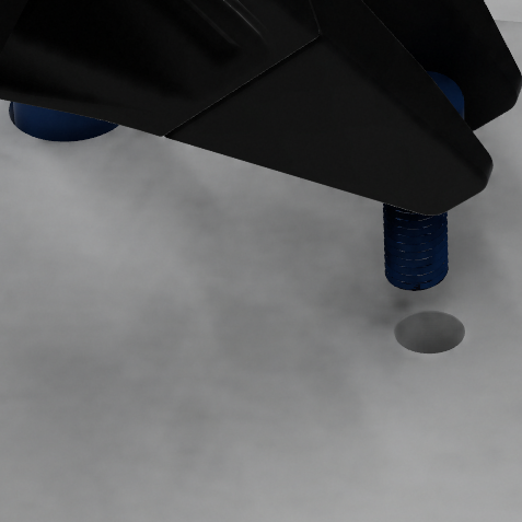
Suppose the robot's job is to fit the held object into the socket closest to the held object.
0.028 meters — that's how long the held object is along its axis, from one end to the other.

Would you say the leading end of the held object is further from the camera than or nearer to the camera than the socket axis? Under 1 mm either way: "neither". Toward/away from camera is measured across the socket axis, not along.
further

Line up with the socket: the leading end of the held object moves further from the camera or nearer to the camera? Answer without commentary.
nearer

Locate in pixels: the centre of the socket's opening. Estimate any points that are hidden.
x=429, y=331

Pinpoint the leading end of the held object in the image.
x=416, y=271

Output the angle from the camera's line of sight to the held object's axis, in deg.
50

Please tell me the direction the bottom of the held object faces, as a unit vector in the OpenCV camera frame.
[0.03, 0.75, 0.66]

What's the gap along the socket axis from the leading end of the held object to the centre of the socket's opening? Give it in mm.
7 mm

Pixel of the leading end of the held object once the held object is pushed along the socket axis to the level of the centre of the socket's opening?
x=417, y=315

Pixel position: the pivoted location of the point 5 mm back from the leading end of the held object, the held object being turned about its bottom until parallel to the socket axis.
x=416, y=240
